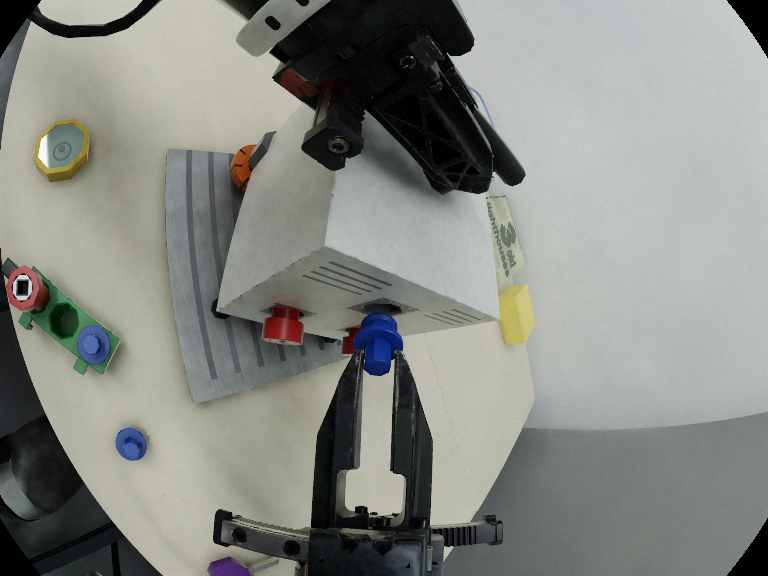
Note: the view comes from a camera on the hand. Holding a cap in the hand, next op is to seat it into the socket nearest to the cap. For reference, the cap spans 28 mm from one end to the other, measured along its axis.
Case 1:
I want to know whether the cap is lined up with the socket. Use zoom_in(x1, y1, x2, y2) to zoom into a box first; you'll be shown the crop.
zoom_in(310, 280, 420, 390)
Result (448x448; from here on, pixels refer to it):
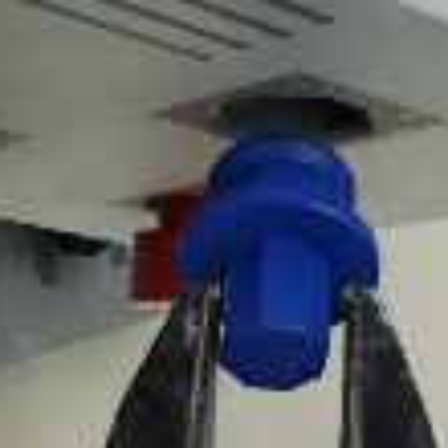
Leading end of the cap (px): [281, 179]
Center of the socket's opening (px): [291, 118]
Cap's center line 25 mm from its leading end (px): [274, 338]
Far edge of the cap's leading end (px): [279, 229]
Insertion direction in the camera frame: [0.03, -0.94, 0.34]
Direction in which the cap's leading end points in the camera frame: [0.02, -0.59, 0.81]
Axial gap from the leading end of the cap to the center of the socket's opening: 8.3 mm
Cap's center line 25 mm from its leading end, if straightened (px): [273, 386]
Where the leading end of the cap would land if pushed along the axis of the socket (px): [284, 113]

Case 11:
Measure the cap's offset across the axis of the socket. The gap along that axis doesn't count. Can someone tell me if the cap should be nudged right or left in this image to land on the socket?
It should be nudged right.

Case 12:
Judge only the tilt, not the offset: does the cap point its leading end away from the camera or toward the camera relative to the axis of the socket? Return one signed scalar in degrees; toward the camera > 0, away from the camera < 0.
-34.0

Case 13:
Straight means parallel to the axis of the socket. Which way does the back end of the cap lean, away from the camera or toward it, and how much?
Toward the camera, 34.0 degrees.

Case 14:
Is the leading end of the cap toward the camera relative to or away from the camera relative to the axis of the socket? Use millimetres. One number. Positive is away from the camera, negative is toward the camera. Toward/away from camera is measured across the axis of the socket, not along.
-2.0
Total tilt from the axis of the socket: 34.0°
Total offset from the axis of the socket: 2.3 mm
